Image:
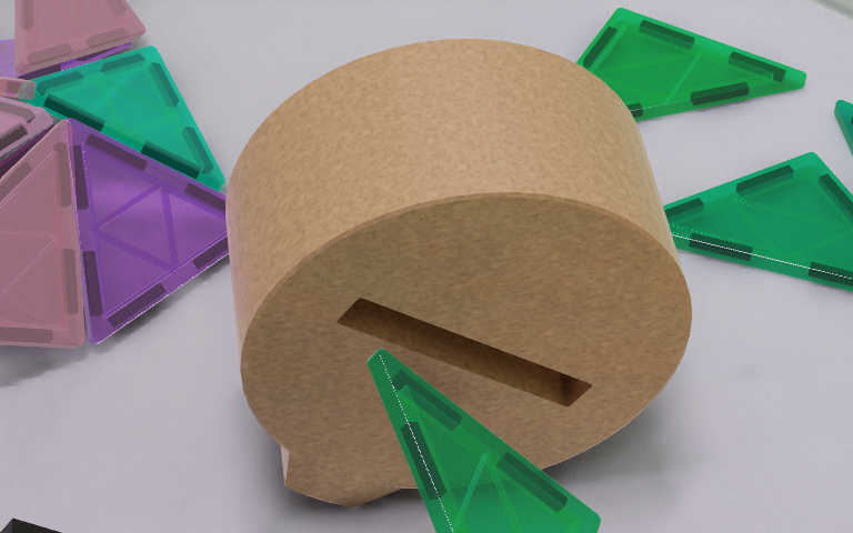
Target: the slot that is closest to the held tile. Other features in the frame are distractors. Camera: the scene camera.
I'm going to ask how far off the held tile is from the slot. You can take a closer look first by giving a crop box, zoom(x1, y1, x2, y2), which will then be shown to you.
zoom(210, 53, 690, 533)
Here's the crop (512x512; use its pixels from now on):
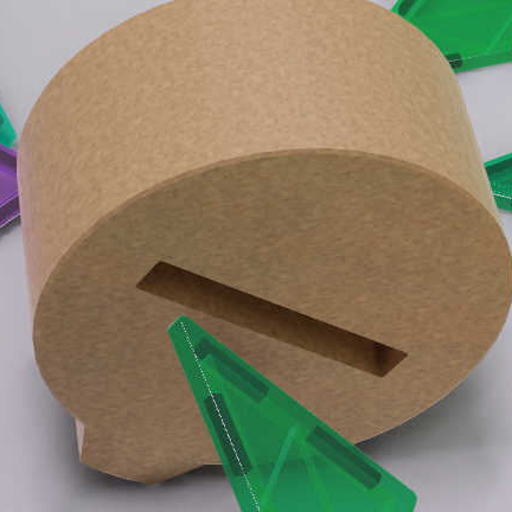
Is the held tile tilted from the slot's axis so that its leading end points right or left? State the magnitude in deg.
Right, 21°
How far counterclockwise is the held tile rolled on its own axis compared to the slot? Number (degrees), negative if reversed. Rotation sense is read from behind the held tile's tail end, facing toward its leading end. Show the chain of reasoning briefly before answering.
Across its leading end, its midline runs from (178, 319) to (410, 499)
Matched to the slot, that would run from (180, 317) to (408, 500)
So it's rolled about 1° counterclockwise
Answer: 1
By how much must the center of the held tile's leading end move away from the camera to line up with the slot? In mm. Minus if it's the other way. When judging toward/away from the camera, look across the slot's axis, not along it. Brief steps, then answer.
Leading end at (295, 410), slot at (276, 321)
Gap along the axis ≈ 27.5 mm
Pushed straight in, it lands at (277, 320)
Its miss has a component of 0.9 px toward the camera
Scale that way ≈ 2.59 px/mm
Offset = 0.9 / 2.59 = 0.3 mm
Answer: 0.3
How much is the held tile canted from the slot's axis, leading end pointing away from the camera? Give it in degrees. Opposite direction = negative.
18
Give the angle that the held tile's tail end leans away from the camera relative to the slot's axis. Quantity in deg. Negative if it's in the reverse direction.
-18
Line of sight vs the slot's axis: 51°
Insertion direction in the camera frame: [-0.14, -0.73, 0.67]
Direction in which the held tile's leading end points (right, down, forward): [0.27, -0.53, 0.80]
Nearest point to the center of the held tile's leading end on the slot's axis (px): (294, 411)
